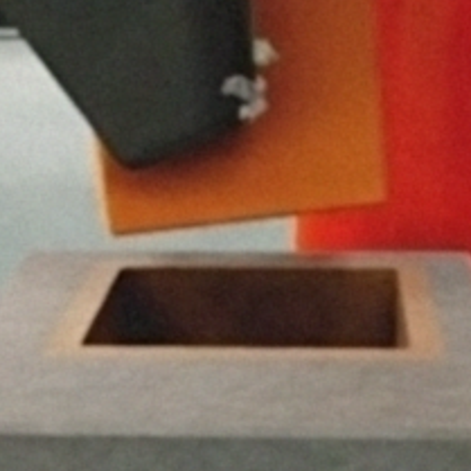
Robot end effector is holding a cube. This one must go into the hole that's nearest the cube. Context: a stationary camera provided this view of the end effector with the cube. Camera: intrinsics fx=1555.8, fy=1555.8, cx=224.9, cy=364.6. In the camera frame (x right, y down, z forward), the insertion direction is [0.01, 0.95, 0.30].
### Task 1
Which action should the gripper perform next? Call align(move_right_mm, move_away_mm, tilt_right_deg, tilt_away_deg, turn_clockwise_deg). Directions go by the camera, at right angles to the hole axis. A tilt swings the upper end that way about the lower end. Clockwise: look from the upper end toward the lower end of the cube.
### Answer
align(1.5, -8.0, 5, -2, 10)
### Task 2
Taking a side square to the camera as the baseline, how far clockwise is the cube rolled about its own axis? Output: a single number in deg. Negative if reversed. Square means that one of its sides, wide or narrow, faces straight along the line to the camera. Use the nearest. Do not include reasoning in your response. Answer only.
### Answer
-6
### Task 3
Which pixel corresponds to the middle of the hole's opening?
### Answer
(251, 304)
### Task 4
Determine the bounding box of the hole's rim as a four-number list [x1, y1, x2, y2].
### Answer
[77, 266, 411, 349]
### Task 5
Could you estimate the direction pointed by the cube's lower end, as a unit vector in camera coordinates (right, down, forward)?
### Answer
[0.10, 0.96, 0.27]
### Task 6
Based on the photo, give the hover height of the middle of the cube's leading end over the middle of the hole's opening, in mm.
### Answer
7.9 mm
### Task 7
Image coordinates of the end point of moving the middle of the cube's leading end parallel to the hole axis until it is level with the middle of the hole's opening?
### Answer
(234, 282)
